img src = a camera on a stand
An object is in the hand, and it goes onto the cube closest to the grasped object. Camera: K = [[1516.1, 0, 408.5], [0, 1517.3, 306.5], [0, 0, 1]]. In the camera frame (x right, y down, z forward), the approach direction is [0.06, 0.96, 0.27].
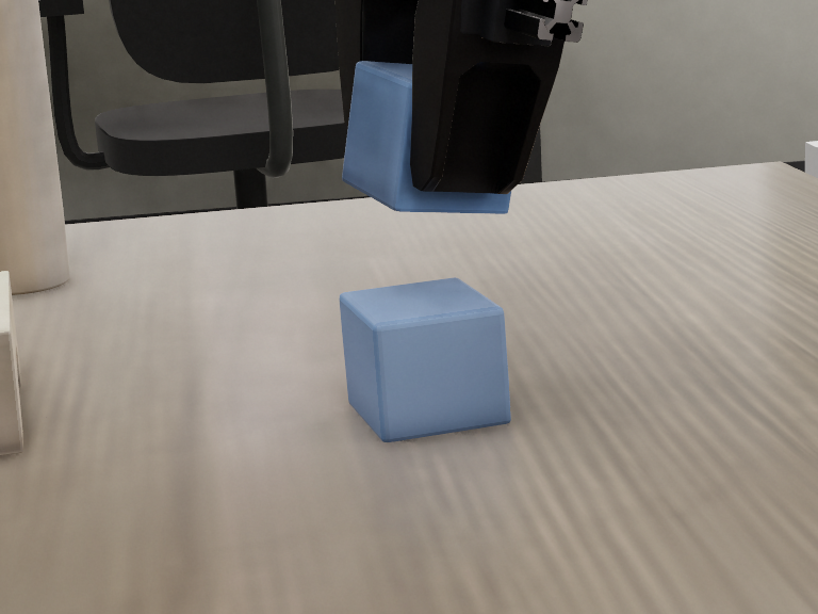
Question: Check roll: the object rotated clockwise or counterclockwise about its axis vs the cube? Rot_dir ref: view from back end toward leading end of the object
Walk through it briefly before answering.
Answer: Across its leading end, its midline runs from (365, 195) to (479, 198)
Matched to the cube, that would run from (362, 192) to (483, 200)
So it's rolled about 9° counterclockwise
Final answer: counterclockwise

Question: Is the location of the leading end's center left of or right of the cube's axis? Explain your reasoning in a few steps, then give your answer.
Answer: Leading end at (423, 196), cube at (418, 298)
Gap along the axis ≈ 19.4 mm
Pushed straight on, it lands at (428, 280)
Its miss has a component of 10.5 px right
Scale that way ≈ 4.5 px/mm
Offset = 10.5 / 4.5 = 2.3 mm
Final answer: right

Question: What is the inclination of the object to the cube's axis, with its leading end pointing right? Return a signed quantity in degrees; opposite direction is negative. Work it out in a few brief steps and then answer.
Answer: Leading end at (423, 196)
10 mm back along its center line: (429, 152)
If it were straight, that would be at (421, 152)
The difference has a component of 8.3 px right
At about 4.5 px/mm, that's 8.3 / 4.5 = 1.8 mm
Its back end leans asin(1.8 / 10) = 10° that way, so its leading end points left
Final answer: -10

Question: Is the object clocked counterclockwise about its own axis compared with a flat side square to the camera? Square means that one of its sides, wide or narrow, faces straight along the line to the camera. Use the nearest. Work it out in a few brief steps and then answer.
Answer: Across its leading end, its midline runs from (365, 195) to (479, 198)
Square to the camera, that would run from (360, 188) to (486, 205)
So it's rolled about 28° counterclockwise
Final answer: yes

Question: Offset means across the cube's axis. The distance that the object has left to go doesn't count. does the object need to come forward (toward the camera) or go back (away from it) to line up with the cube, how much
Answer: forward, 15.2 mm
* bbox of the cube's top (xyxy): [337, 275, 505, 324]
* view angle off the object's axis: 78°
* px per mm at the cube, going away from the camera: 1.2
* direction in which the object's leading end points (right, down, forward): [-0.13, 0.95, 0.27]
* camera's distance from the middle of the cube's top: 33.0 cm
